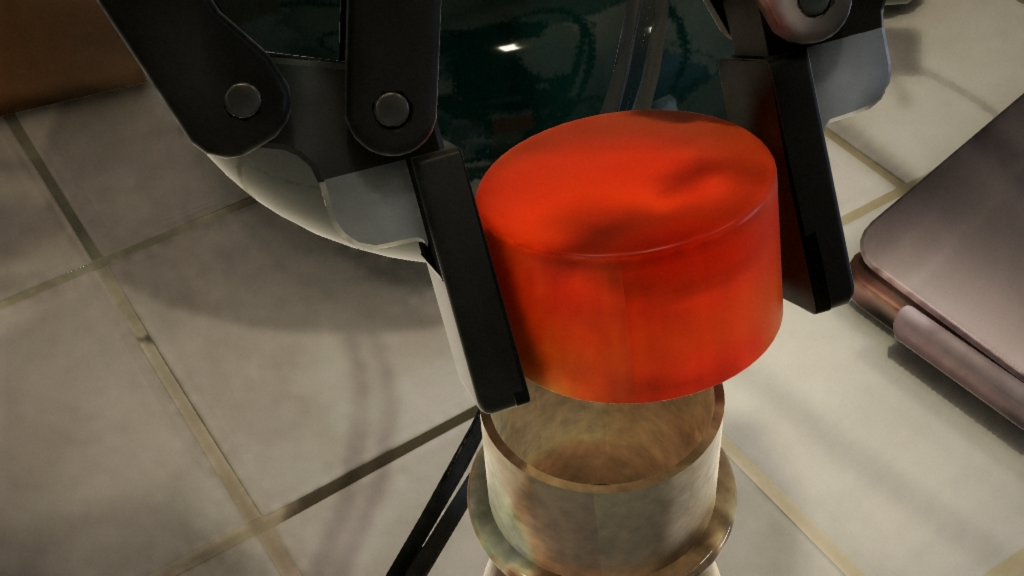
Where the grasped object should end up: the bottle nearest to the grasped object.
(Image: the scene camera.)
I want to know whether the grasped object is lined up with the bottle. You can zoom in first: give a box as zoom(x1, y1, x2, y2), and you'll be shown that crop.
zoom(360, 16, 920, 576)
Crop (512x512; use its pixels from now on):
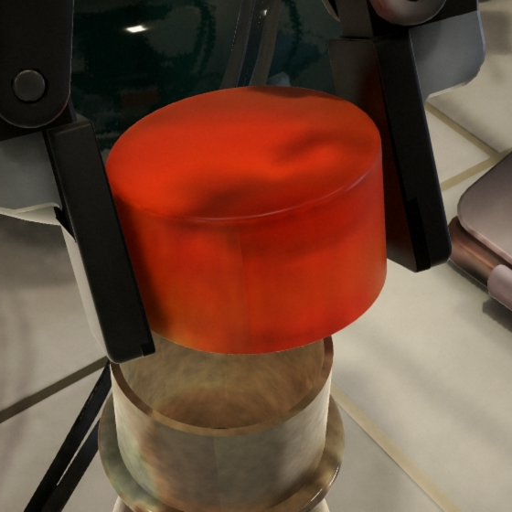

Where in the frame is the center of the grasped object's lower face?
(255, 274)

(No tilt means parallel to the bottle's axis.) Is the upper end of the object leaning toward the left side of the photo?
Yes

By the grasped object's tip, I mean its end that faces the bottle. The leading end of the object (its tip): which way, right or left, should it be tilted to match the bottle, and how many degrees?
Left, 7°

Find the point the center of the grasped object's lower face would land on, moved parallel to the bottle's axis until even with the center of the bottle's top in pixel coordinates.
(254, 317)

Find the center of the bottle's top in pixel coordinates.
(220, 345)

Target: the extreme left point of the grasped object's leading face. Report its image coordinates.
(129, 284)

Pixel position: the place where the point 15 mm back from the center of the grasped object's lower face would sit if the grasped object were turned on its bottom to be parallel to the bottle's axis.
(257, 208)

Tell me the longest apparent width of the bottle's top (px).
225

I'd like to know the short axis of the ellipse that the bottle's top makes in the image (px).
170

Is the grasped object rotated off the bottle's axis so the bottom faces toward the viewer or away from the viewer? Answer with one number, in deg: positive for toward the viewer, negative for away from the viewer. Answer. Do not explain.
11

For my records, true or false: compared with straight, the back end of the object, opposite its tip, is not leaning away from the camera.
False

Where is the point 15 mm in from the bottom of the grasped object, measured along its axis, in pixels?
(246, 198)

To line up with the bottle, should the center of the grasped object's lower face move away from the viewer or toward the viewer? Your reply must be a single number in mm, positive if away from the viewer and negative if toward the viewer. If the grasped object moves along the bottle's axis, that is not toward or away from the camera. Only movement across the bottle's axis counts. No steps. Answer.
-6.6

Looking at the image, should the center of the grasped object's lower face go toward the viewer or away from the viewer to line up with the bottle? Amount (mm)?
6.6 mm toward

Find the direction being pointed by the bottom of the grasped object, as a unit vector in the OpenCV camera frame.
[0.15, 0.83, 0.54]

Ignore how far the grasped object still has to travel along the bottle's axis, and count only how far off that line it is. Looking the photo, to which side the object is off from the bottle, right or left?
Right

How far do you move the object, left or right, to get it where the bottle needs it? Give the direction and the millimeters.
5.8 mm left

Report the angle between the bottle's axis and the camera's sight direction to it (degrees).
41

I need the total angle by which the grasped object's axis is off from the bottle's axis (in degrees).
13
